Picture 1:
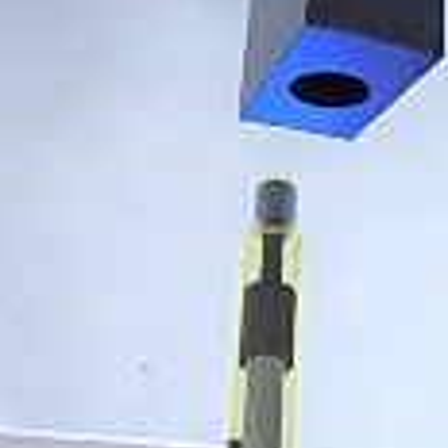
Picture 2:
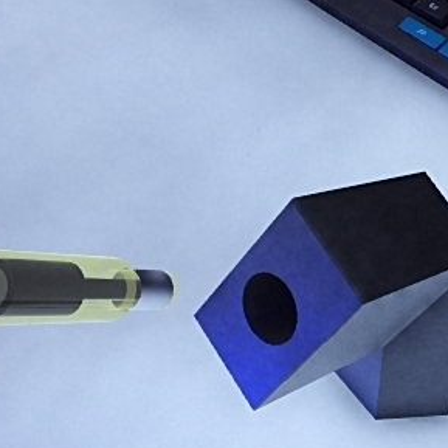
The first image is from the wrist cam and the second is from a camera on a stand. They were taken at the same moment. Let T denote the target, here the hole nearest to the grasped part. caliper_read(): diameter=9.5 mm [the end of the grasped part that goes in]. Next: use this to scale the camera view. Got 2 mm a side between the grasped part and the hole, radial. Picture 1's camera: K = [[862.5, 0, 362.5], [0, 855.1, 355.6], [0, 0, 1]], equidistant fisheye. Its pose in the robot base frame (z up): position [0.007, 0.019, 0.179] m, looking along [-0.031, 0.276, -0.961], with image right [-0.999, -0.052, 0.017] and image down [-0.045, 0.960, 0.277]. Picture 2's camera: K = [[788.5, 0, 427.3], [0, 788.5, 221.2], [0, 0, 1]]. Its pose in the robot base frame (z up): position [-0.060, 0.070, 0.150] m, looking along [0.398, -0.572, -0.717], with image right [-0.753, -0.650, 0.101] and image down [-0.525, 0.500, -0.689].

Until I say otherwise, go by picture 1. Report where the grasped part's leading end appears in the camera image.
(277, 185)

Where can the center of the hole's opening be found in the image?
(329, 90)

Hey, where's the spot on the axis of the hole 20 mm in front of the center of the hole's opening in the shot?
(323, 201)

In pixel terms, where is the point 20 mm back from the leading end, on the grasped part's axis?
(269, 295)

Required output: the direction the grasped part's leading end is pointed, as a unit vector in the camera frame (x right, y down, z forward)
[0.00, -0.89, 0.45]

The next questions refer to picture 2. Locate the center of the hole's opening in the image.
(269, 308)

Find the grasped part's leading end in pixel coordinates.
(163, 290)

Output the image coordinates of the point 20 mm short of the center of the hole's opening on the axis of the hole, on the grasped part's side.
(180, 340)

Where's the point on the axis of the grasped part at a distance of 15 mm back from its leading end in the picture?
(91, 289)

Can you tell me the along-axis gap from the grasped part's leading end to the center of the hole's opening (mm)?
19 mm

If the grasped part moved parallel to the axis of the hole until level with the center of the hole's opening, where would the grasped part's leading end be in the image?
(250, 265)

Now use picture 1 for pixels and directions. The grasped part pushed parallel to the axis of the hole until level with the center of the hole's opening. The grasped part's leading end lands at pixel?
(285, 75)

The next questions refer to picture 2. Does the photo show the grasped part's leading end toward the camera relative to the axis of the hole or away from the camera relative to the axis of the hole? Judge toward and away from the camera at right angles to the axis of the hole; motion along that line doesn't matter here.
Away

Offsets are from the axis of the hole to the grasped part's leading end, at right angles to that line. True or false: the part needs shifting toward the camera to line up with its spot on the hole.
True

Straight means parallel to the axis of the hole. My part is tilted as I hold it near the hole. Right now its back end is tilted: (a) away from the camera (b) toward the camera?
b

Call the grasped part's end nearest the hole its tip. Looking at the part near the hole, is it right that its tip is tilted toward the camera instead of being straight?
No

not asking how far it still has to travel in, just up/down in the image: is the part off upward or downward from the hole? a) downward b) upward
b

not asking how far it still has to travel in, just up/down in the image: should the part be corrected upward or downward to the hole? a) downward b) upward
a

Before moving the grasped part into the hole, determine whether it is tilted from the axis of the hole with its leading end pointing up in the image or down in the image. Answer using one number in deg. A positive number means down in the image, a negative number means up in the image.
11

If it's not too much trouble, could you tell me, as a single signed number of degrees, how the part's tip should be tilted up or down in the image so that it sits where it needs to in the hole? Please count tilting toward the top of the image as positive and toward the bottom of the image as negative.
+11°
